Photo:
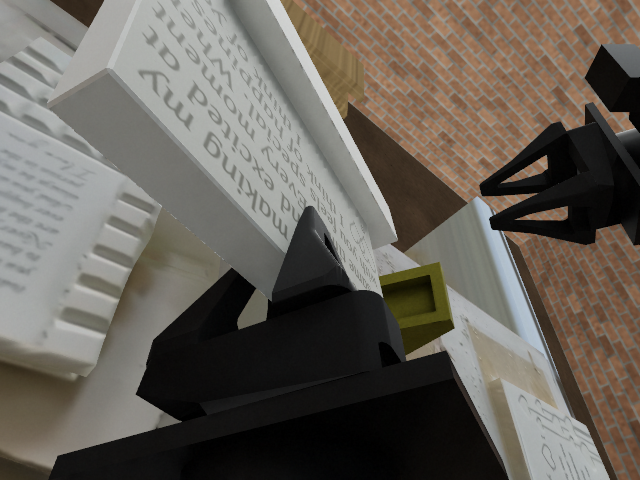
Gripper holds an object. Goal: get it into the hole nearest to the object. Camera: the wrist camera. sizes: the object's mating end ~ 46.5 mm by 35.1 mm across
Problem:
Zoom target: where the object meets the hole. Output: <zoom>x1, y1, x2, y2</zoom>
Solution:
<zoom>210, 80, 570, 440</zoom>
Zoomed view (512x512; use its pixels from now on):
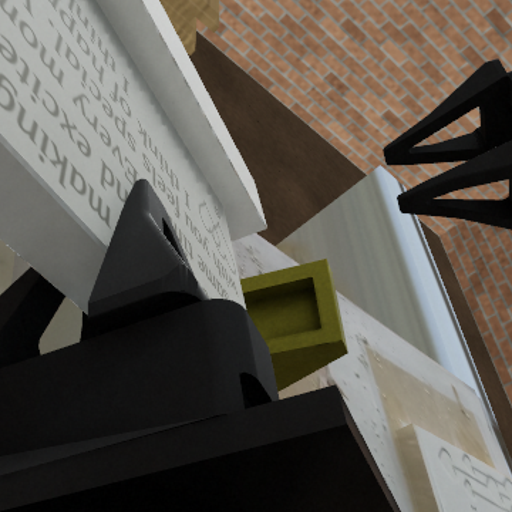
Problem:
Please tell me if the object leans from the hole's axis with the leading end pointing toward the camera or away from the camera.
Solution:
Away
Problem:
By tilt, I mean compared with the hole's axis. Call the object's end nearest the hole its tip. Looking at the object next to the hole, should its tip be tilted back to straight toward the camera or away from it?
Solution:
Its tip should be tilted back toward the camera.
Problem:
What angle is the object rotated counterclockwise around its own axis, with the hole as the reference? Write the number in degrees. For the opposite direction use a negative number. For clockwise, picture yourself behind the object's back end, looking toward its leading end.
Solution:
6.0
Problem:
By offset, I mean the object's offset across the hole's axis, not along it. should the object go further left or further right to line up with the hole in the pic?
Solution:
further right
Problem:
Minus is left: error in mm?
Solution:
-2.9 mm
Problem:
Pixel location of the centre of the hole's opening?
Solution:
(278,310)
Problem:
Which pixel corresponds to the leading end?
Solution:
(221,219)
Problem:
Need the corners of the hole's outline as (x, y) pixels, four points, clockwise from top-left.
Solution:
(239,293), (312,276), (321,328), (242,344)
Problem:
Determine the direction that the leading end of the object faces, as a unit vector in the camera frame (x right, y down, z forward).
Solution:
[0.43, 0.55, 0.72]
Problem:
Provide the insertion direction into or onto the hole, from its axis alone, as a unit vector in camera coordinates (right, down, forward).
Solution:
[0.42, 0.61, 0.67]
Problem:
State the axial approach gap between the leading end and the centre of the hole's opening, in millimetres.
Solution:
102.6 mm
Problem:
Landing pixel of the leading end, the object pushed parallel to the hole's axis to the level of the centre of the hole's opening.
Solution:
(275,314)
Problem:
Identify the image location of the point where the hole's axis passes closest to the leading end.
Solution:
(224,215)
